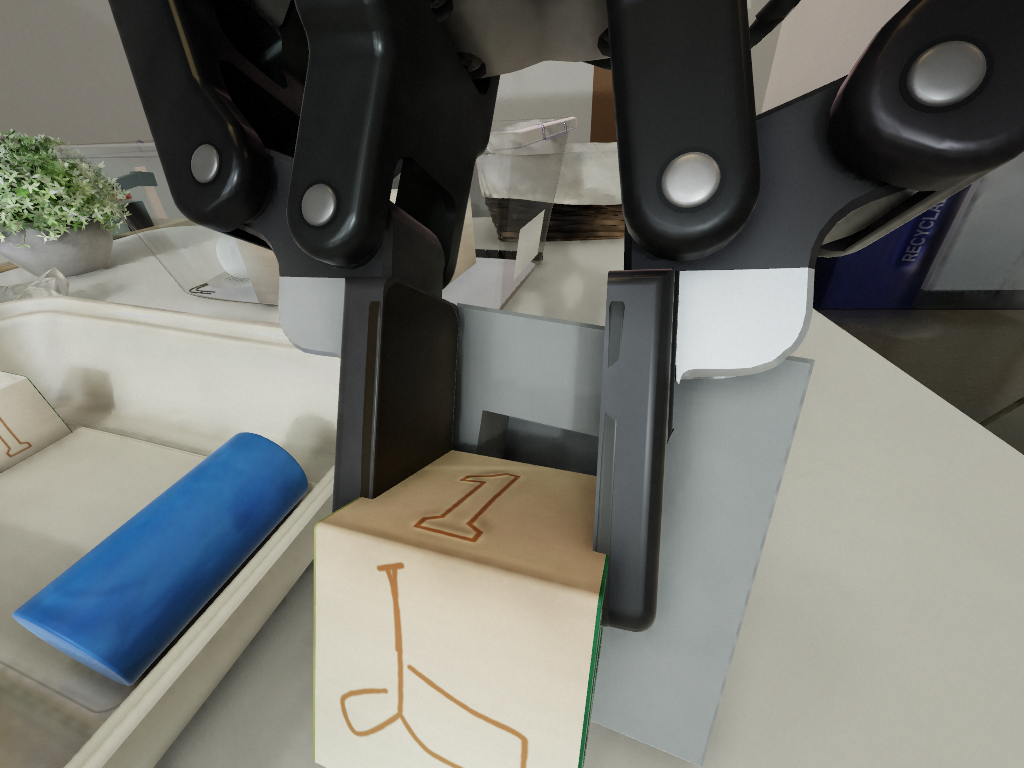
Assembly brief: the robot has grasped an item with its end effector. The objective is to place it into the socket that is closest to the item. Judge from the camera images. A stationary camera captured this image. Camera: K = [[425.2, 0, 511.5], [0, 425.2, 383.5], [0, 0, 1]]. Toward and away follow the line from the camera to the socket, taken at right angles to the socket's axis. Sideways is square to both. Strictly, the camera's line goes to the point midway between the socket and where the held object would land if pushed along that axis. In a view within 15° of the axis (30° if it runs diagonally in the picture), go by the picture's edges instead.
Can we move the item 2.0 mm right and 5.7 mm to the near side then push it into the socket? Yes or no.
No. Turn the item 4° clockwise, as seen from its rear end. Then make that move, and guide it straight in.

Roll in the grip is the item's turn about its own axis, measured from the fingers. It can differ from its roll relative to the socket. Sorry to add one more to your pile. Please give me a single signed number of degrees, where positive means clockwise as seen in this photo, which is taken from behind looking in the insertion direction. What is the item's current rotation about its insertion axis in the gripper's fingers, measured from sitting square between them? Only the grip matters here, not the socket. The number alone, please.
3

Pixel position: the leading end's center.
(519, 548)

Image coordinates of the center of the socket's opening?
(551, 514)

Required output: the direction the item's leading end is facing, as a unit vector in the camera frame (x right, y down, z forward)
[0.30, -0.13, 0.95]

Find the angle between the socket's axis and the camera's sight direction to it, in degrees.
26

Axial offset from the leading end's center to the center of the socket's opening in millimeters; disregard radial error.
5.3 mm

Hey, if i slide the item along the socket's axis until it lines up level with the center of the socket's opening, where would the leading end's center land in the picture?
(527, 533)

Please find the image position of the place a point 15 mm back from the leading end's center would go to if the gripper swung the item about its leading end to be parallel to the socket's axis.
(487, 602)

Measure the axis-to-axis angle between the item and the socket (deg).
1
